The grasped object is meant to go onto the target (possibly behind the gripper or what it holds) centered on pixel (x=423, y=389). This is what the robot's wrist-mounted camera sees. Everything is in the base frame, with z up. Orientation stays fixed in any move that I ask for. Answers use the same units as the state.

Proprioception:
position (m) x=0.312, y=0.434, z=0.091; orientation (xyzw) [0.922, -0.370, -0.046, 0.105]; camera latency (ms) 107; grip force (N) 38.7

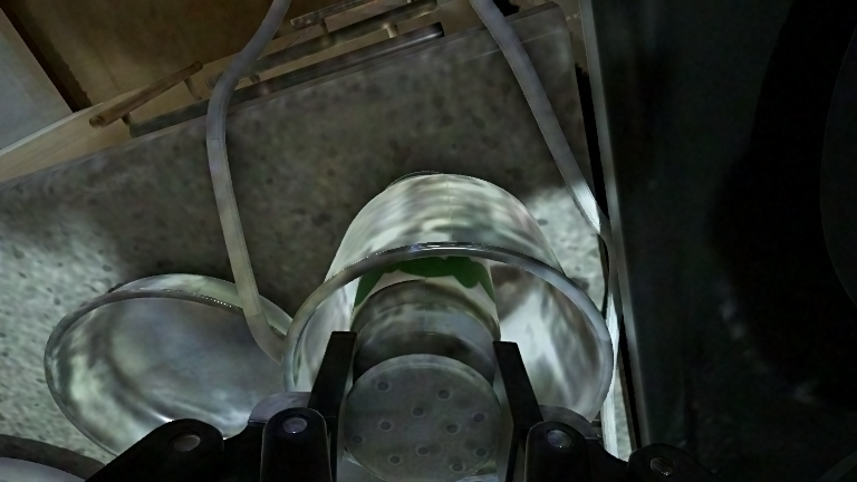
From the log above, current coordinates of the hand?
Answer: x=0.312, y=0.434, z=0.091
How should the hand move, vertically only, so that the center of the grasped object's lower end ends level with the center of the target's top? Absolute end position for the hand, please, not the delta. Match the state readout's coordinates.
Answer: x=0.312, y=0.434, z=0.080
